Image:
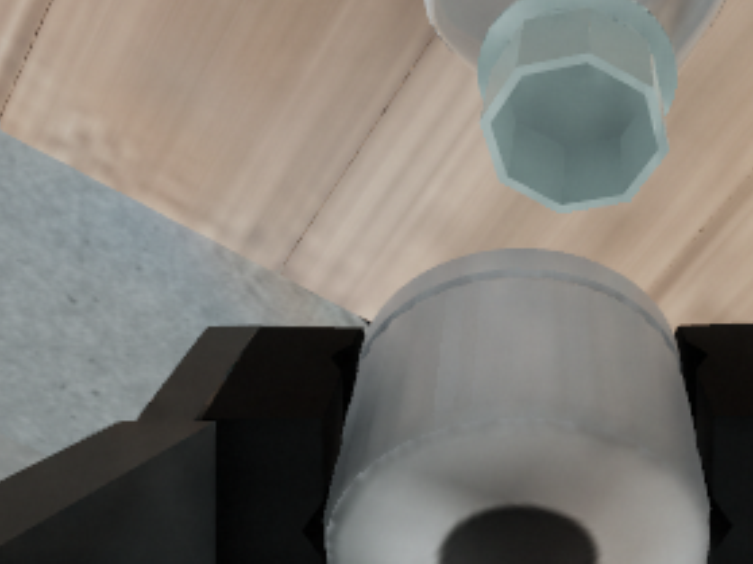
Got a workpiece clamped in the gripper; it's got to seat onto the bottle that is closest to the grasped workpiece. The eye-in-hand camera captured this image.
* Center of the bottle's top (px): (574, 137)
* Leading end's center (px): (520, 370)
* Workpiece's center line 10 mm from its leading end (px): (519, 468)
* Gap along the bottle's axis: 34 mm
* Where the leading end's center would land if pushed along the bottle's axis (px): (540, 158)
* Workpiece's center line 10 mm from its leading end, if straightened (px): (510, 467)

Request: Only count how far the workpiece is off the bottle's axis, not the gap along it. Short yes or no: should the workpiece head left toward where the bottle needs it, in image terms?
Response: No

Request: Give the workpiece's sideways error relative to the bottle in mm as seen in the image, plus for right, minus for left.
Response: -4 mm

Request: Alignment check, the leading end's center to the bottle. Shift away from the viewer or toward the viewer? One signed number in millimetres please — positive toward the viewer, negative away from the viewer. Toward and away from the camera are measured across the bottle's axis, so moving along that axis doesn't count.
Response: +4

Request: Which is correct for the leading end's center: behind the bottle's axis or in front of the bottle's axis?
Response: Behind

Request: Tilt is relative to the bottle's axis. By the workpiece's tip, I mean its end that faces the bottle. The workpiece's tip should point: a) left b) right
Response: b

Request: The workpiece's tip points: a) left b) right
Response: a
